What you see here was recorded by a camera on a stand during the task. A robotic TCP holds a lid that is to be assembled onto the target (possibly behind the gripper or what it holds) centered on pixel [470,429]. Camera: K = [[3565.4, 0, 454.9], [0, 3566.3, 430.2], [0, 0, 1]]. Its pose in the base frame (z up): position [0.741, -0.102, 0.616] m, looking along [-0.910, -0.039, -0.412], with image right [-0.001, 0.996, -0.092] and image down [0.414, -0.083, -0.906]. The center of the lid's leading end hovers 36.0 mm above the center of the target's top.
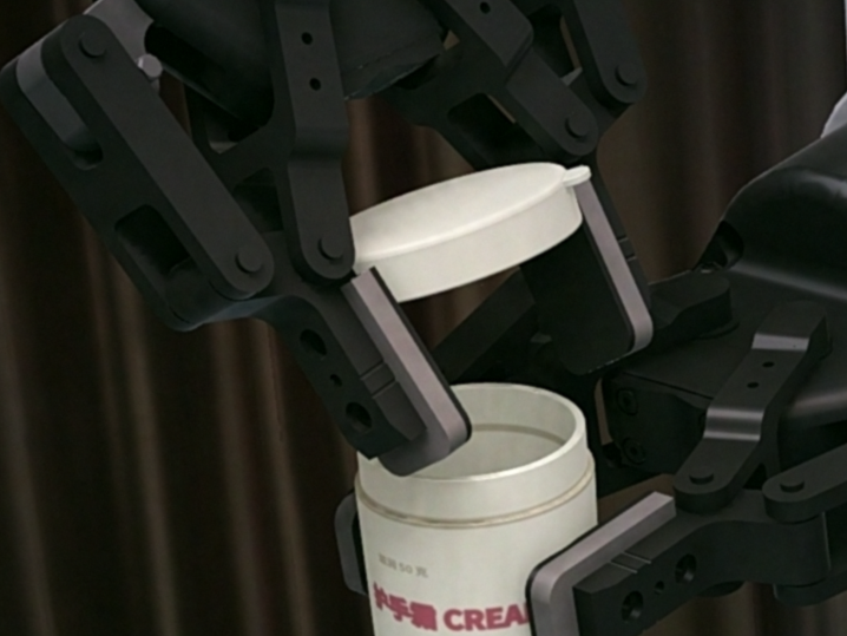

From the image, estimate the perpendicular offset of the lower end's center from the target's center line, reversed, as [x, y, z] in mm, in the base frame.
[0.2, 0.5, 0.0]
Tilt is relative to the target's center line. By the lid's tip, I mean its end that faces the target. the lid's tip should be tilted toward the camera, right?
no
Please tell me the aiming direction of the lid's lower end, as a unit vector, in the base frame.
[0.16, 0.21, -0.96]
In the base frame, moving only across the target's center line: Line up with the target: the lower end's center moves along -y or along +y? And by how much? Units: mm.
+y, 0.5 mm
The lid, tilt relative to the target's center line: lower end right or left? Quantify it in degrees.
Right, 12 degrees
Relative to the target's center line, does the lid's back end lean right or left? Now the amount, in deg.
Left, 12 degrees
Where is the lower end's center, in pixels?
x=450, y=259
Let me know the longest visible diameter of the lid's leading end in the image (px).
275 px
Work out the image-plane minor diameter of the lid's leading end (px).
54 px
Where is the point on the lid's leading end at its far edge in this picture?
x=452, y=231
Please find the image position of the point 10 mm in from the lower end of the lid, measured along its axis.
x=435, y=211
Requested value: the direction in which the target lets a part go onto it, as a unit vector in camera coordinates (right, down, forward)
[0.09, 0.91, 0.41]
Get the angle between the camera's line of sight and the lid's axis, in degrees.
79 degrees
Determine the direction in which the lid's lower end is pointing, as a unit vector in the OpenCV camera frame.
[0.30, 0.92, 0.24]
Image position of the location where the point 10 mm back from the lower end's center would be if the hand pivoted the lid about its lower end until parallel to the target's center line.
x=445, y=211
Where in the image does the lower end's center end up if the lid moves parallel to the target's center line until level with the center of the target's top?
x=467, y=429
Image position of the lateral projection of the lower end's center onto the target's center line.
x=453, y=259
